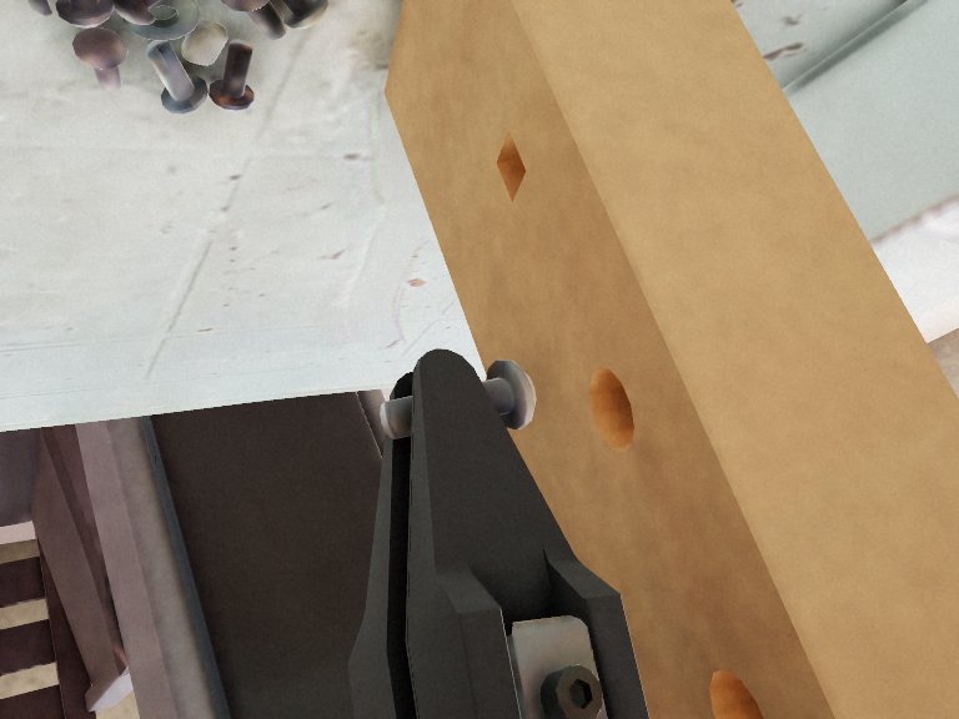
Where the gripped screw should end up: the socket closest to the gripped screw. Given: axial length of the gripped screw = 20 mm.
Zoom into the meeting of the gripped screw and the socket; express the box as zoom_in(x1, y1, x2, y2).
zoom_in(280, 190, 740, 650)
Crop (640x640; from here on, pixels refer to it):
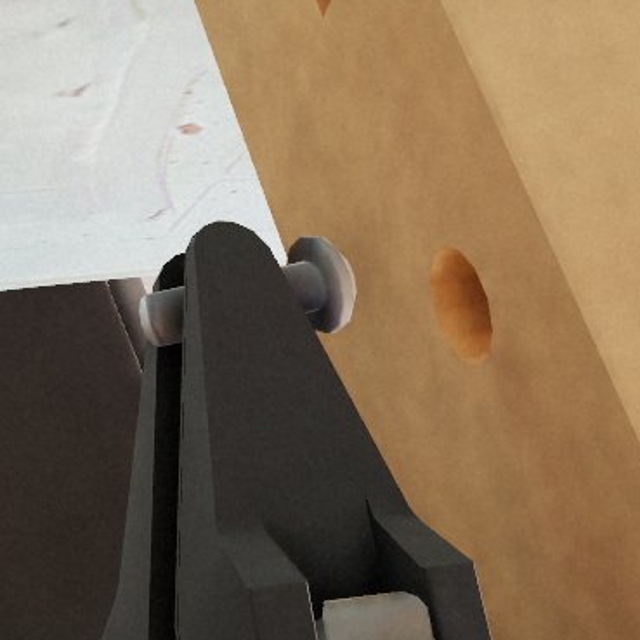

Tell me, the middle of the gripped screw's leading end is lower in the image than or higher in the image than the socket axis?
higher

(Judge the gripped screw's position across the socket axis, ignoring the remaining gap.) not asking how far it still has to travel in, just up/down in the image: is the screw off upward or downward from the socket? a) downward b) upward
b

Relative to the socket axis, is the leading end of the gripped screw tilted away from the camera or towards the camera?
away
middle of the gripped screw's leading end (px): (336, 280)
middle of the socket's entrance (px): (460, 305)
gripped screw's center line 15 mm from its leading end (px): (203, 309)
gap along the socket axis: 12.5 mm
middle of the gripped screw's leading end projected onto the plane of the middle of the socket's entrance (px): (449, 256)
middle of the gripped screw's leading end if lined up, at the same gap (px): (346, 331)
